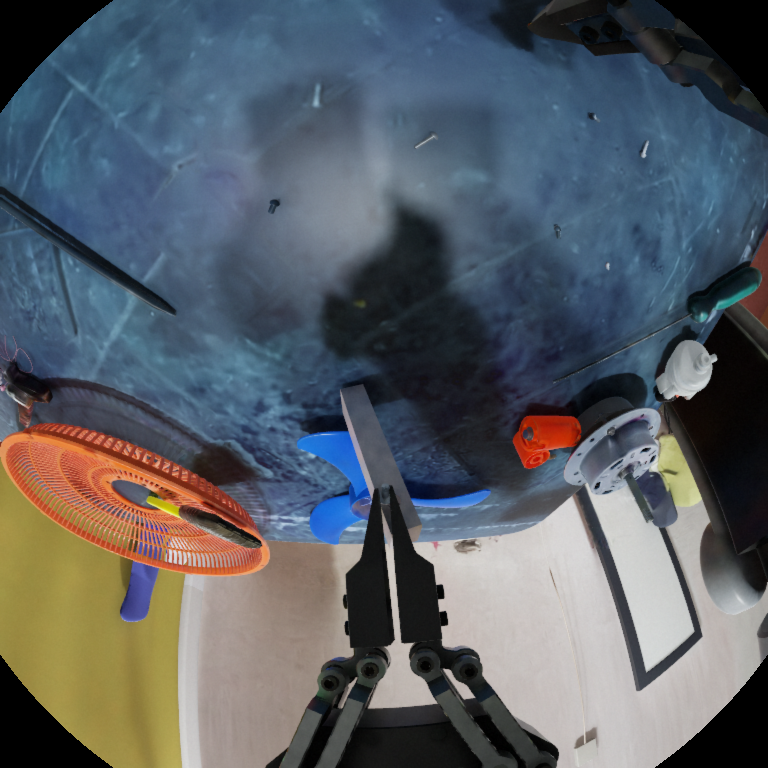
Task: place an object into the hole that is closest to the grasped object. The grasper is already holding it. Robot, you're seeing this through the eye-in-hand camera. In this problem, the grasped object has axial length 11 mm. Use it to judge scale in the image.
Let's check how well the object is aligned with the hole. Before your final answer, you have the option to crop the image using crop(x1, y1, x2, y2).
crop(340, 480, 440, 580)
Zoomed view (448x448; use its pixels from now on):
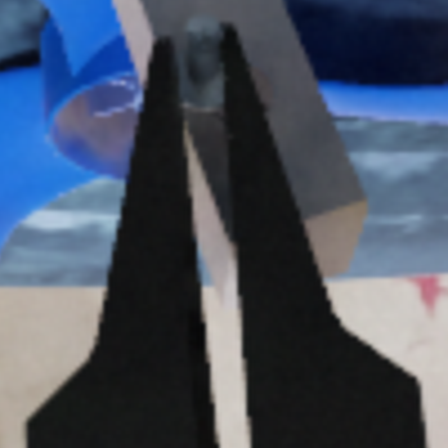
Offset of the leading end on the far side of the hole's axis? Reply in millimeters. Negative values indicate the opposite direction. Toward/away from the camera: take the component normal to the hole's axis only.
-10.0
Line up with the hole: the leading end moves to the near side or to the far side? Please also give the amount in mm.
Far side, 10.0 mm
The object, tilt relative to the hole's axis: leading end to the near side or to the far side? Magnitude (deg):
Near side, 1.8 deg
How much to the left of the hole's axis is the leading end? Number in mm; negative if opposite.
+3.8
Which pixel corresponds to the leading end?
[202, 87]
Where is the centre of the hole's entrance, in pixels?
[241, 93]
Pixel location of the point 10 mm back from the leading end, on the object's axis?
[204, 33]
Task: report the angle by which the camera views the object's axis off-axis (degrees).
27.4 deg
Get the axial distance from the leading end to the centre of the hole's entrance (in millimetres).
21.9 mm
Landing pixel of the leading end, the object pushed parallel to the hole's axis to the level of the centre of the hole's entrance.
[199, 176]
